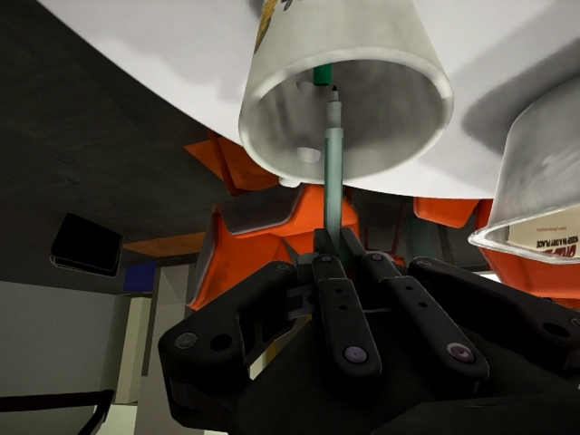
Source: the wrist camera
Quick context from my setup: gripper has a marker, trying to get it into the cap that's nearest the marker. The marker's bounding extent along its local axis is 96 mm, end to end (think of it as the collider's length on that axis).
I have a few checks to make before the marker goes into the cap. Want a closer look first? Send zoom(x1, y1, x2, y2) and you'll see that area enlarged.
zoom(280, 50, 380, 150)
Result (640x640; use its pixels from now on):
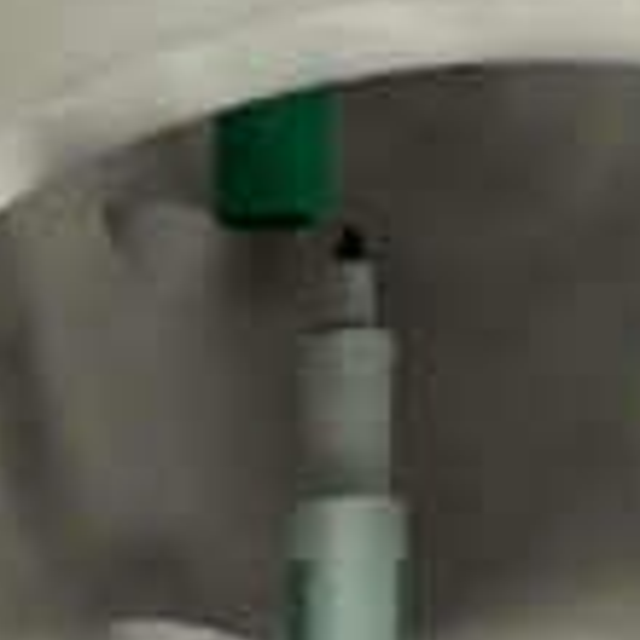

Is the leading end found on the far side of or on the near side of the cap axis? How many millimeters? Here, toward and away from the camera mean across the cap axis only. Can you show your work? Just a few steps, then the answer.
Leading end at (351, 226), cap at (270, 221)
Gap along the axis ≈ 2.6 mm
Pushed straight in, it lands at (351, 192)
Its miss has a component of 26.5 px to the near side
Scale that way ≈ 2.85 px/mm
Offset = 26.5 / 2.85 = 9.3 mm
Answer: Near side, 9.3 mm

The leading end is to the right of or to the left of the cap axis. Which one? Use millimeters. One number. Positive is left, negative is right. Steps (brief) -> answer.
Leading end at (351, 226), cap at (270, 221)
Gap along the axis ≈ 2.6 mm
Pushed straight in, it lands at (351, 192)
Its miss has a component of 80.7 px right
Scale that way ≈ 12.26 px/mm
Offset = 80.7 / 12.26 = 6.6 mm
Answer: -6.6

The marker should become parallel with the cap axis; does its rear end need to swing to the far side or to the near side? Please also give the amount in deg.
0 degrees

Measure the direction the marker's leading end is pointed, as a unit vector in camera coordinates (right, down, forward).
[-0.01, -0.98, -0.20]

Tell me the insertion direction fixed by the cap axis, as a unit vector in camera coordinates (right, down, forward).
[-0.01, -0.98, -0.20]

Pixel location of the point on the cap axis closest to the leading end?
(270, 253)
